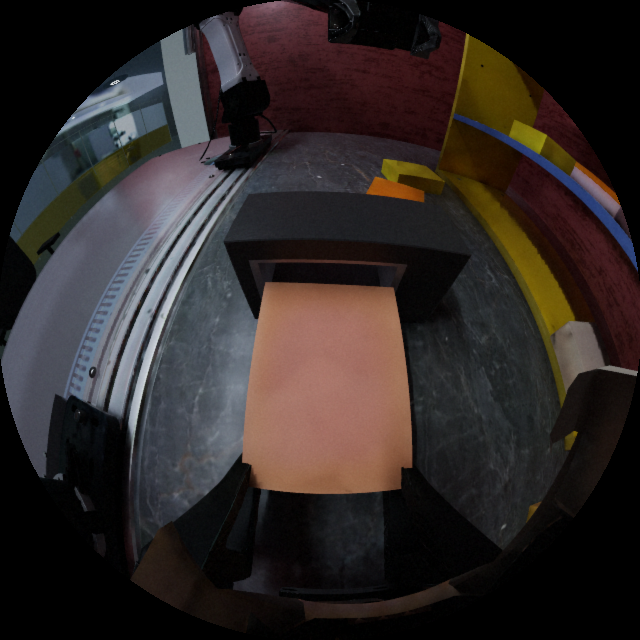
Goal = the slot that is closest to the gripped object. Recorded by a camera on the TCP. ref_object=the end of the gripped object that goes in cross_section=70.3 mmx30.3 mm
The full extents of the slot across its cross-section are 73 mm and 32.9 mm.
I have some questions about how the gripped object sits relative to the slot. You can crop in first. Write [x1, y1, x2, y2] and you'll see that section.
[180, 210, 490, 520]
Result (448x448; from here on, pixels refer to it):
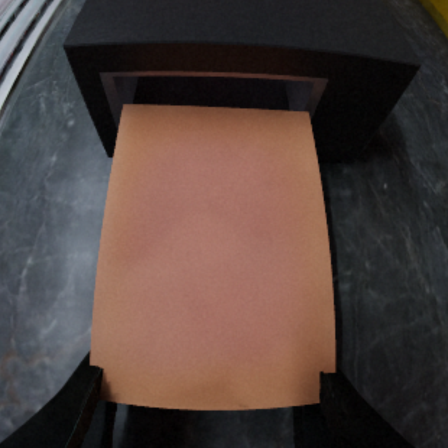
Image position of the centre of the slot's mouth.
(212, 106)
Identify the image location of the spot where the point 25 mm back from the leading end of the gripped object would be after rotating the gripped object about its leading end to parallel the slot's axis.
(214, 184)
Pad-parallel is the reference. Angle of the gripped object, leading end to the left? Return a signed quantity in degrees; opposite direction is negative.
1
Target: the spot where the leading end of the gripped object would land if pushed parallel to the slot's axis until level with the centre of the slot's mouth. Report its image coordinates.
(214, 122)
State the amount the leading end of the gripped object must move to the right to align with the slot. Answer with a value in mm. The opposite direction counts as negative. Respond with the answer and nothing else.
-1
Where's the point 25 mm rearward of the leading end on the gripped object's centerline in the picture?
(214, 185)
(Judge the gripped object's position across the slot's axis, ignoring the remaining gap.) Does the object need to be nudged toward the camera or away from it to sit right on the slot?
Toward it
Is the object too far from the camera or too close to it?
Too far from the camera, by 10 mm.
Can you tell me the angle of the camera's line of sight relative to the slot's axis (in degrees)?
49
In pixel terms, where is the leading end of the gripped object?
(214, 128)
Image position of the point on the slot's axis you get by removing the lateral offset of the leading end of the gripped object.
(212, 113)
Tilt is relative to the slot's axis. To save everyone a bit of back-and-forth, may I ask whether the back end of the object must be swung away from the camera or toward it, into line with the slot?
Toward
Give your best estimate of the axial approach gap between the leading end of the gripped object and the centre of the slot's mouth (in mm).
3
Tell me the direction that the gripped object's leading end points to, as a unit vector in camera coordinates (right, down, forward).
[0.03, -0.88, 0.48]
